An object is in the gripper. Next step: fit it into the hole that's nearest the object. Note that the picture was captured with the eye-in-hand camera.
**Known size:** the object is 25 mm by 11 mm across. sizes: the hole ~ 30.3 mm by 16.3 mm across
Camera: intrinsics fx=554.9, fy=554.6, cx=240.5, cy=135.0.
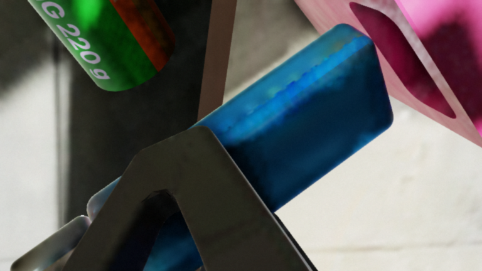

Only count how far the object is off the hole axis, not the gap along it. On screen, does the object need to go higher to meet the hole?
No

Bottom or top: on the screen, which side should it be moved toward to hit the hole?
bottom

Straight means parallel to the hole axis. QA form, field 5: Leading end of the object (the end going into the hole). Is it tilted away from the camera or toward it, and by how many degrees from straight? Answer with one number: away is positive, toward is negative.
8°

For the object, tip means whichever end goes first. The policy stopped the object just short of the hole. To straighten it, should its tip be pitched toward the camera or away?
Its tip should be pitched toward the camera.

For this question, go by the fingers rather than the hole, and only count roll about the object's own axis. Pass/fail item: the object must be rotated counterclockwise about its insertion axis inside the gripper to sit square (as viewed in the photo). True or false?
True

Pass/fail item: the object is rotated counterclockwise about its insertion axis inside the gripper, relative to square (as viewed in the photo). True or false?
False

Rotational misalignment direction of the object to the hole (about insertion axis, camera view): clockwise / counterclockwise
clockwise

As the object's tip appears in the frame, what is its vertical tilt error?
Tip tilted down

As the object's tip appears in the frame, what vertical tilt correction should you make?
Tip tilted up

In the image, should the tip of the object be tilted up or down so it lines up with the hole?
up
